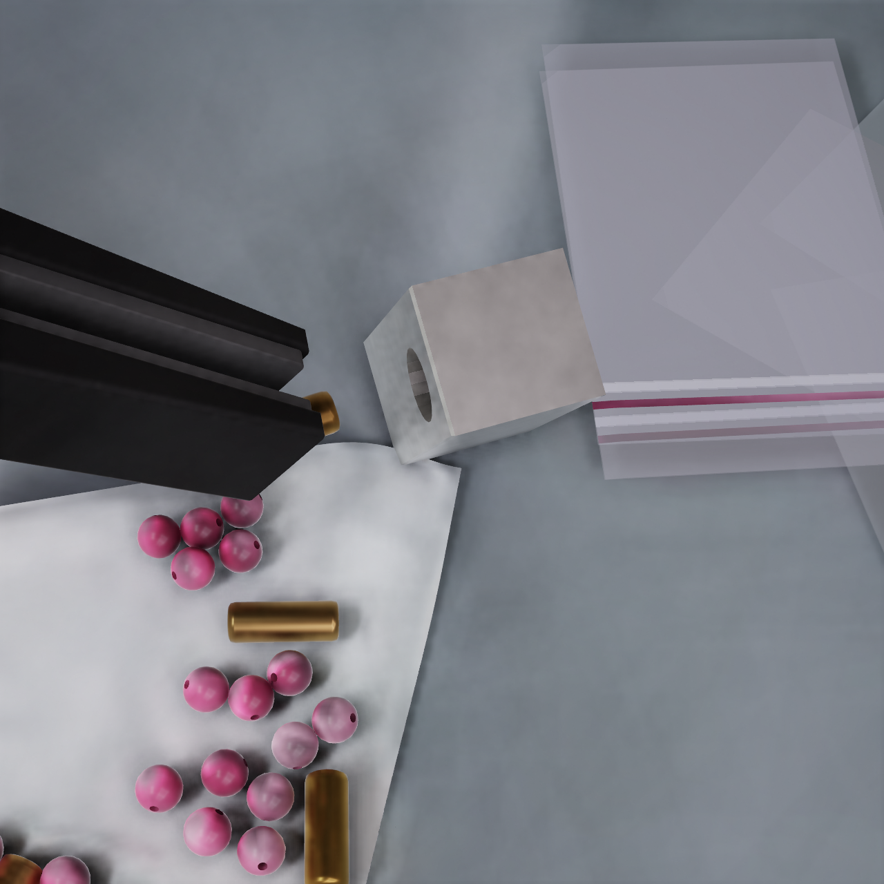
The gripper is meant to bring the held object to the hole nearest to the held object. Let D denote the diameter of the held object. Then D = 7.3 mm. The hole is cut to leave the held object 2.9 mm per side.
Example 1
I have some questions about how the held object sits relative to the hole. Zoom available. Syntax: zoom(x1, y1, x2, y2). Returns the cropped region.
zoom(300, 320, 470, 490)
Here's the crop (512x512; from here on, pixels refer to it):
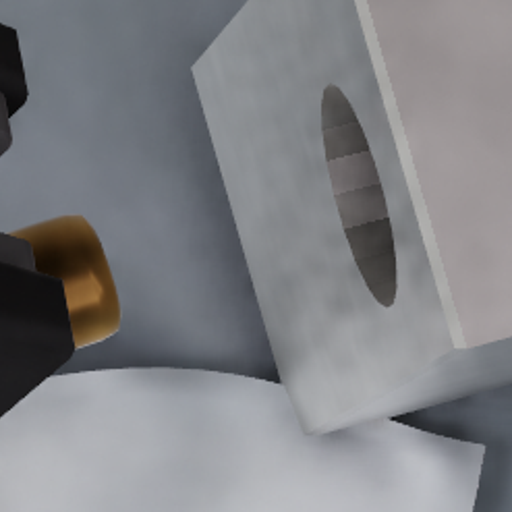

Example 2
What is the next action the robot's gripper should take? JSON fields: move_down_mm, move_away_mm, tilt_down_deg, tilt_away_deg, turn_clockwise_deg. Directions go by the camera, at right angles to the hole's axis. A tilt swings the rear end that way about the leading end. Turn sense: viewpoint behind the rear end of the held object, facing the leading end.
{"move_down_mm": -0.4, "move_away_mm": 3.0, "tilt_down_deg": -3, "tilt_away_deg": -3, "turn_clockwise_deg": 0}
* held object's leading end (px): [105, 270]
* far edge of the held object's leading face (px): [98, 271]
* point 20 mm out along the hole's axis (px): [20, 286]
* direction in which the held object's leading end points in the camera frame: [0.94, -0.31, 0.16]
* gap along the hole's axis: 15.6 mm
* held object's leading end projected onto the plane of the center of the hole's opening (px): [370, 199]
